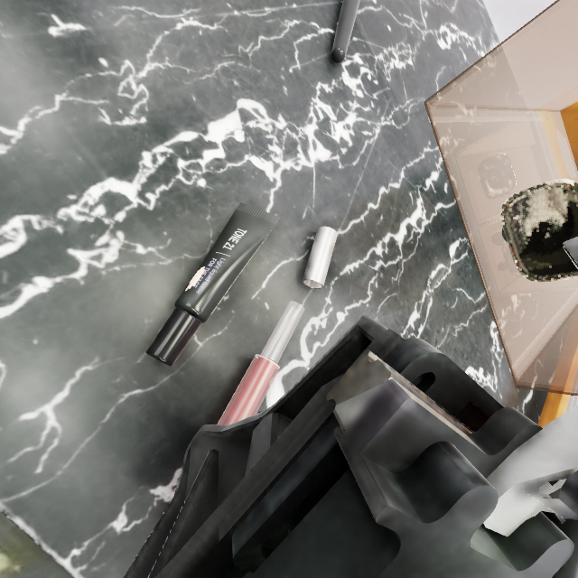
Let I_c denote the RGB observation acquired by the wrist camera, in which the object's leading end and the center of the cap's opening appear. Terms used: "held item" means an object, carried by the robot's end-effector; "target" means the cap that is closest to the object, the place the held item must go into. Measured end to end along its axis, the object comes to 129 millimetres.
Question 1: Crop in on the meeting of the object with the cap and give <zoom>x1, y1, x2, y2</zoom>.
<zoom>240, 240, 380, 380</zoom>
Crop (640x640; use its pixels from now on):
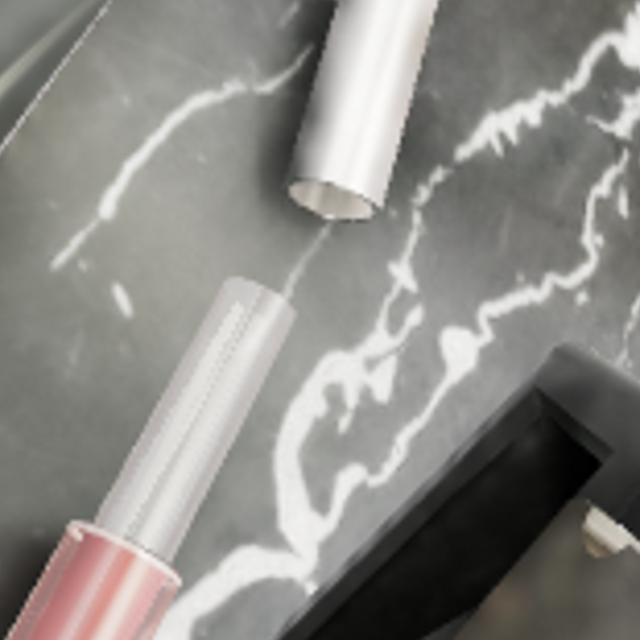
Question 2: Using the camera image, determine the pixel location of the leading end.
(259, 300)
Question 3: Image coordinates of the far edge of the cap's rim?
(326, 215)
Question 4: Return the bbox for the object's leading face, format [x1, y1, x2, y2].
[224, 277, 295, 322]
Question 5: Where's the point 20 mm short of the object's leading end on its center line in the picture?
(189, 432)
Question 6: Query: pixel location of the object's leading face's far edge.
(255, 314)
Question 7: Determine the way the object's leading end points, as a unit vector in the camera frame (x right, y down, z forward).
[0.45, -0.80, 0.40]
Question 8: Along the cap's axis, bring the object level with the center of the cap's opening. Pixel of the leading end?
(296, 175)
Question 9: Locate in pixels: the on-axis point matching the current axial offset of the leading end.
(295, 323)
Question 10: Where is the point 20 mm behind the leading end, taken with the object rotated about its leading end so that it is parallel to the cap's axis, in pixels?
(216, 446)
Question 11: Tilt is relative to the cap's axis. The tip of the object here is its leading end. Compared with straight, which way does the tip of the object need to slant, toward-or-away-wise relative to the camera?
Toward the camera
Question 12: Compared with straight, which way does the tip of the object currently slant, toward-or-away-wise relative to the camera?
Away from the camera
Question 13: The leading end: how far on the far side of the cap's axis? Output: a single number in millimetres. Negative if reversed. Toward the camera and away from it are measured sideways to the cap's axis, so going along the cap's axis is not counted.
-6.0
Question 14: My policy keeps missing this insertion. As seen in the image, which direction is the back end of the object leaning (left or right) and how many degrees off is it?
Left, 11 degrees
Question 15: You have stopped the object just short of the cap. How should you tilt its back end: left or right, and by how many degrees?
Right, 11°
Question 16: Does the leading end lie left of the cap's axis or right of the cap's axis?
Left
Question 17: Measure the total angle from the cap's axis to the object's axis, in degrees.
12
